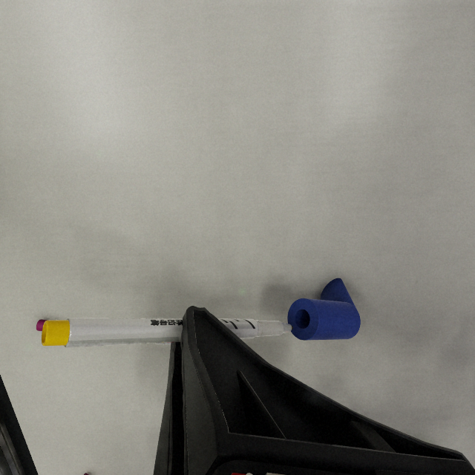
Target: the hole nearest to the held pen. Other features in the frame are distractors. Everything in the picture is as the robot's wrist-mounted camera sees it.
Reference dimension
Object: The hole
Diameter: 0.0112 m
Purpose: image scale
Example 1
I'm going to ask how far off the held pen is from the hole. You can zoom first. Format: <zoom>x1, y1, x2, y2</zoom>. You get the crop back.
<zoom>230, 280, 330, 380</zoom>
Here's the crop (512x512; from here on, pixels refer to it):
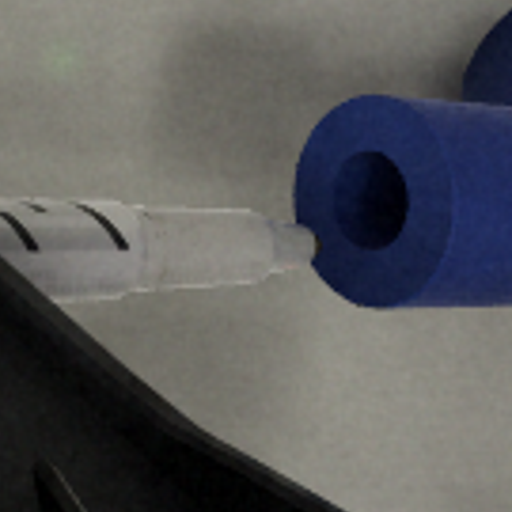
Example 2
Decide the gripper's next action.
Shift the held pen 5.2 mm up in the image and 6.0 mm towards the camera. Then slide it straight in.
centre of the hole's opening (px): [369, 200]
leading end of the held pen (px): [317, 244]
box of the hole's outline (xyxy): [332, 150, 408, 250]
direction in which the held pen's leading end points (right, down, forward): [0.78, 0.15, 0.61]
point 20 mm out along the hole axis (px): [248, 195]
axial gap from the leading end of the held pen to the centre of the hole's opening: 2.4 mm
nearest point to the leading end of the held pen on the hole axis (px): [355, 199]
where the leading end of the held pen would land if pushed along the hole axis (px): [331, 245]
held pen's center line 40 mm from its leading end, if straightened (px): [53, 242]
